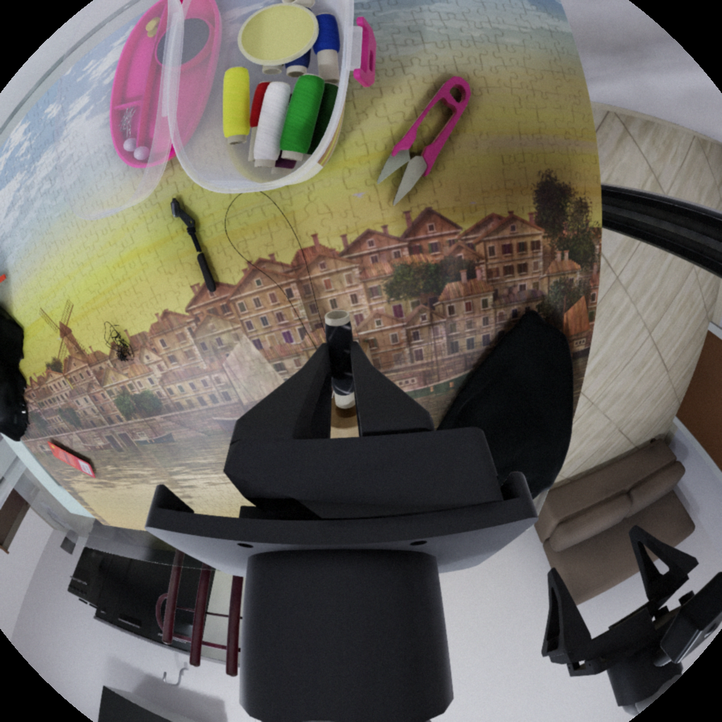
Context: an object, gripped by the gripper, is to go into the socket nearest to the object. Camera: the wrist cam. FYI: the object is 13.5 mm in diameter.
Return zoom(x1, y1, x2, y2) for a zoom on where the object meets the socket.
zoom(290, 310, 430, 450)
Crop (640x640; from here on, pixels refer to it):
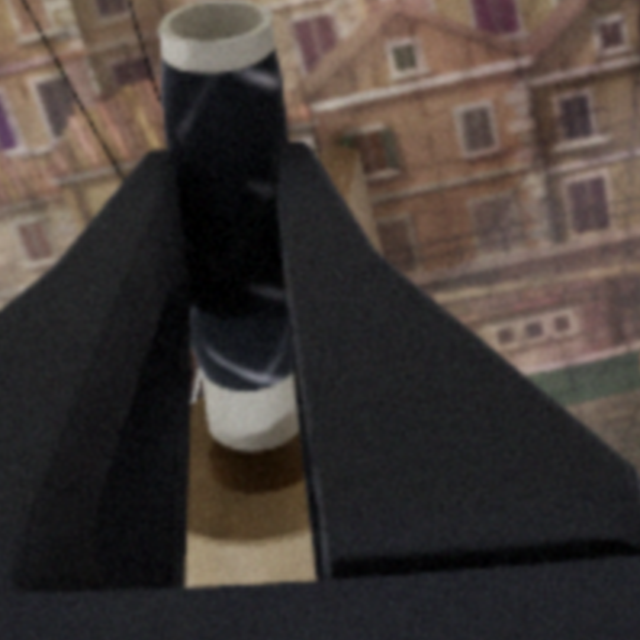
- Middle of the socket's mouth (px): [269, 448]
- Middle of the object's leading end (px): [256, 419]
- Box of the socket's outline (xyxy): [207, 406, 332, 493]
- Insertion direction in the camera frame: [0.21, 0.82, 0.53]
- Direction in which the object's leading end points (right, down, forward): [0.05, 0.85, 0.53]
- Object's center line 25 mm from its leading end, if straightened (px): [203, 250]

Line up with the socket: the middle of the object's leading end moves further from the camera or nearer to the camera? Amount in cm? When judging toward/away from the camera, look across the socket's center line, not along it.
0.20 cm nearer

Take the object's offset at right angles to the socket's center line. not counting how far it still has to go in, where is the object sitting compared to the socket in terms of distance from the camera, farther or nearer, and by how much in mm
farther, 2.0 mm

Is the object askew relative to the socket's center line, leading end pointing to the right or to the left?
Left
